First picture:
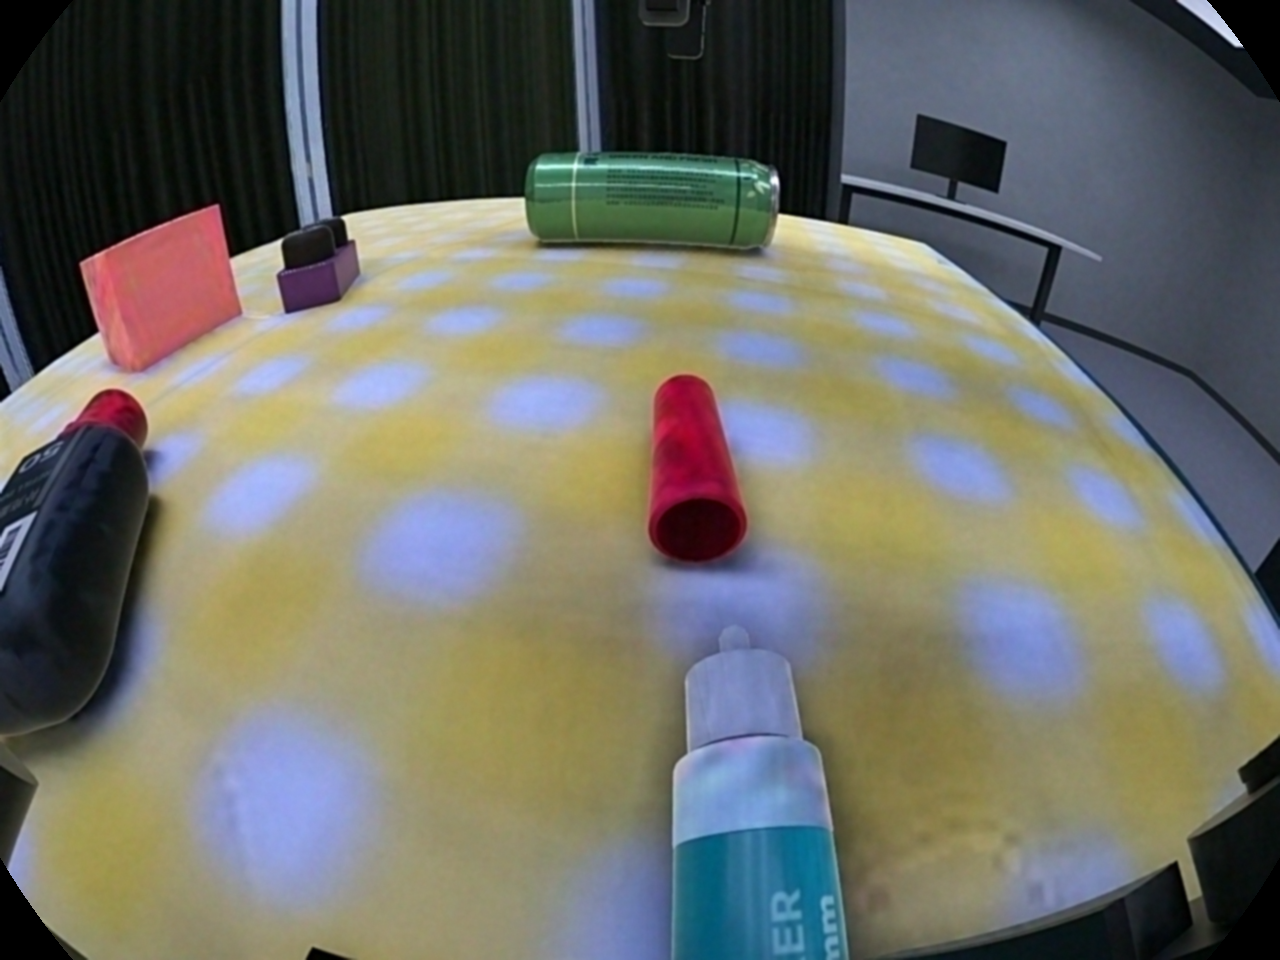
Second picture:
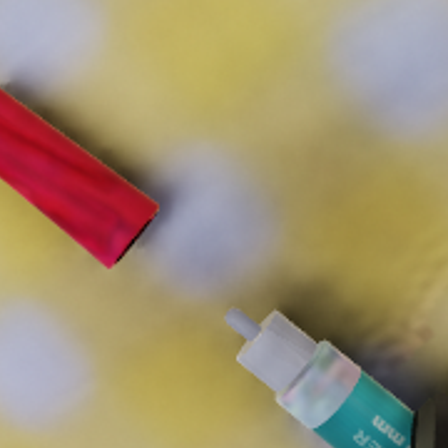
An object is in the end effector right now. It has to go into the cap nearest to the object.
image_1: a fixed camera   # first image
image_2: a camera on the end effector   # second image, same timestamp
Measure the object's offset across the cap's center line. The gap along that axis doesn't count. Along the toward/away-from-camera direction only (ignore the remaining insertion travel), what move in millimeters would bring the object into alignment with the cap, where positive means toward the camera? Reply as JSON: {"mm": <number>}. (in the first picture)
{"mm": -4.3}

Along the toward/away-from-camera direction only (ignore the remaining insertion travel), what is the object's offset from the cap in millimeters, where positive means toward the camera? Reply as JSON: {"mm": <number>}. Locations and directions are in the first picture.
{"mm": 4.3}

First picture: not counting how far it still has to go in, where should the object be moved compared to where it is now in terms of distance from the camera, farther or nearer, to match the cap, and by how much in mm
farther, 4.3 mm

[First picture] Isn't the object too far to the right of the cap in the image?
Yes
